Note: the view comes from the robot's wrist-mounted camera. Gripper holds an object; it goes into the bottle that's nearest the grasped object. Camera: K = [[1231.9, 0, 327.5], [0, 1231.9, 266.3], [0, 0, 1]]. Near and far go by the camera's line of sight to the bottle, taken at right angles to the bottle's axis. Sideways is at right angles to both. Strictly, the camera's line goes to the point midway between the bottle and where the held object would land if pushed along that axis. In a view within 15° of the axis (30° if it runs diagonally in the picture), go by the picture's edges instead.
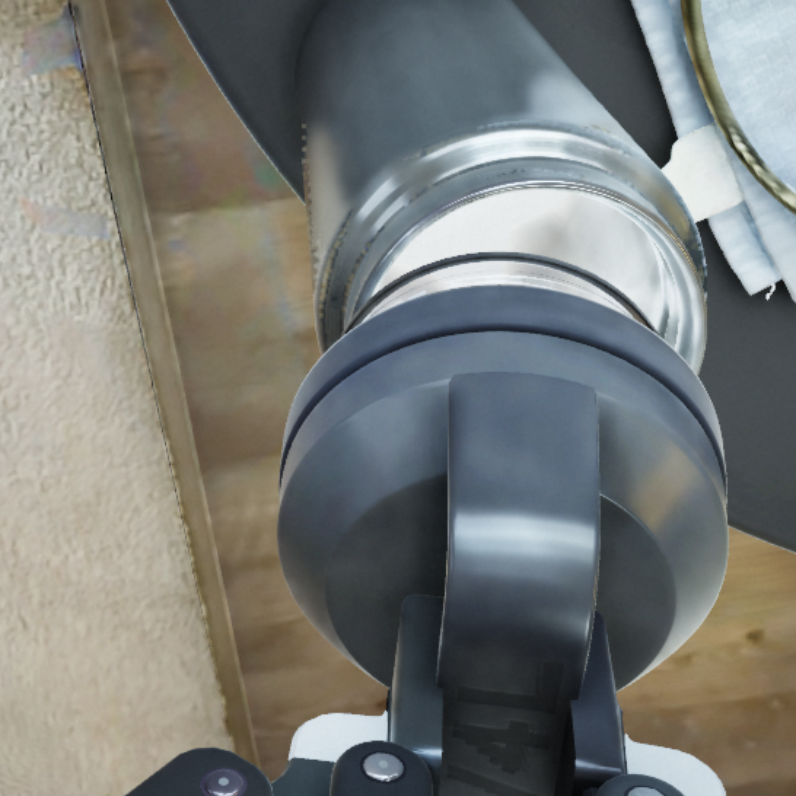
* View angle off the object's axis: 36°
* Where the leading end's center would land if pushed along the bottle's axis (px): (489, 372)
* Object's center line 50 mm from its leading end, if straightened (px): (552, 549)
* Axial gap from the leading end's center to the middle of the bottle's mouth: 9.3 mm
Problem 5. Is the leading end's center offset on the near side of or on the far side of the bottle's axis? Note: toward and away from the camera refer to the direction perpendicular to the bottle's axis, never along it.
Far side
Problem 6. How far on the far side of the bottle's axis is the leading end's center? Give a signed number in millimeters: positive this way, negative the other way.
+1.8
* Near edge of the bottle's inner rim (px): (471, 202)
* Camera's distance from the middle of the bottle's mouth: 25.5 cm
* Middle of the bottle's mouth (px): (528, 350)
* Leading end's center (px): (497, 395)
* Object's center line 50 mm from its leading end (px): (497, 576)
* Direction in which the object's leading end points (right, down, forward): [0.12, -0.51, 0.85]
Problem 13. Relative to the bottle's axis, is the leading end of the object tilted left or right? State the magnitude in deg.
Right, 12°
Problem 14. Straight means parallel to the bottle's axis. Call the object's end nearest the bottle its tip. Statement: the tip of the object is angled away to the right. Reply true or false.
true
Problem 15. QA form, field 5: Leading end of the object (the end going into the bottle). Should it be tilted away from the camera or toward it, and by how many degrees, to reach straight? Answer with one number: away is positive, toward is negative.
3°
